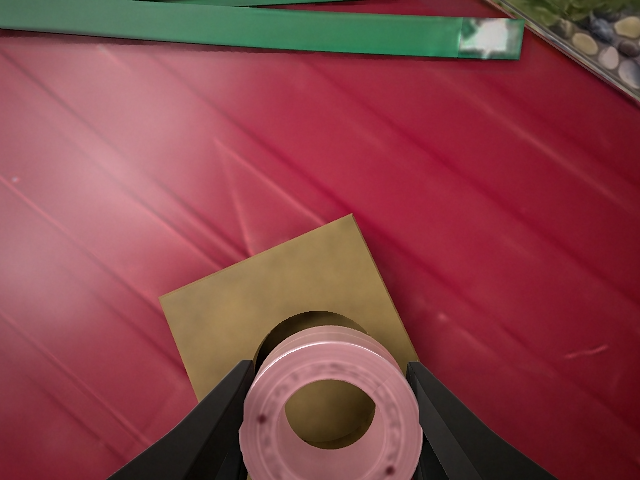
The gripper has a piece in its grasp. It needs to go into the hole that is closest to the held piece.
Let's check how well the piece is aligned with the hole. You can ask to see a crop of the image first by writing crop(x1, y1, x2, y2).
crop(180, 180, 480, 480)
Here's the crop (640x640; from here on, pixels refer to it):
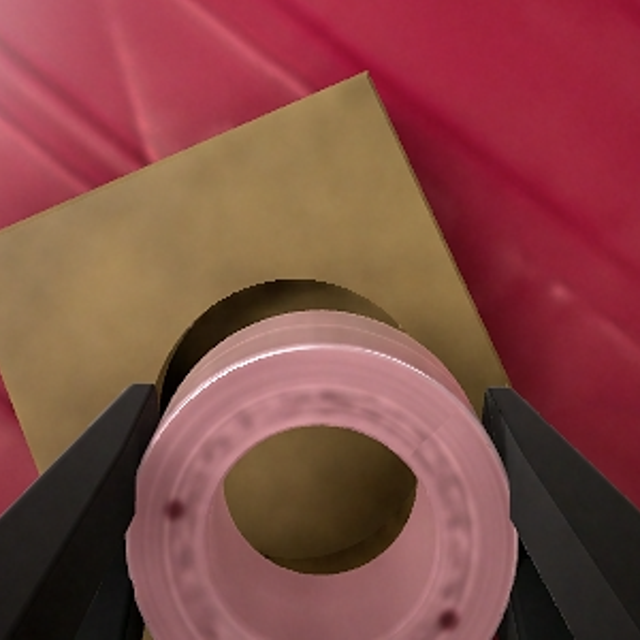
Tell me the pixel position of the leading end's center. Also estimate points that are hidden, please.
x=319, y=476
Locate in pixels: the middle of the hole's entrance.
x=295, y=428
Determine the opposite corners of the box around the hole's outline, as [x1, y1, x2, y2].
[148, 280, 441, 583]
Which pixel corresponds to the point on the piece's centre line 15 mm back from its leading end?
x=321, y=534
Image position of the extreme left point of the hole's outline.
x=147, y=428
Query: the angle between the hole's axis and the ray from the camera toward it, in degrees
12 degrees
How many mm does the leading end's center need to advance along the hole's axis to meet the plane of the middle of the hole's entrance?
Unclear when looking along the axis: about 10 to 24 mm. A side view would settle it.
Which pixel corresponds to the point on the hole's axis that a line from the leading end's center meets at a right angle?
x=294, y=458
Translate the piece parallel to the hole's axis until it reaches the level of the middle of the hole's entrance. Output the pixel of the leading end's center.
x=317, y=443
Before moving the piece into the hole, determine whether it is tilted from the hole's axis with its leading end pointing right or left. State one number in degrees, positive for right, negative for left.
+1
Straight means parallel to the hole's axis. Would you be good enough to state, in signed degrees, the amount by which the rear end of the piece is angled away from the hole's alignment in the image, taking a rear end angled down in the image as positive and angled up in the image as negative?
+8°
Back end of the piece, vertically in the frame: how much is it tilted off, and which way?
8°, down
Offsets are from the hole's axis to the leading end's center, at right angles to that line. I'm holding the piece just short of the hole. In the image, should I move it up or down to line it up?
up
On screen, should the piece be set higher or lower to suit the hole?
higher
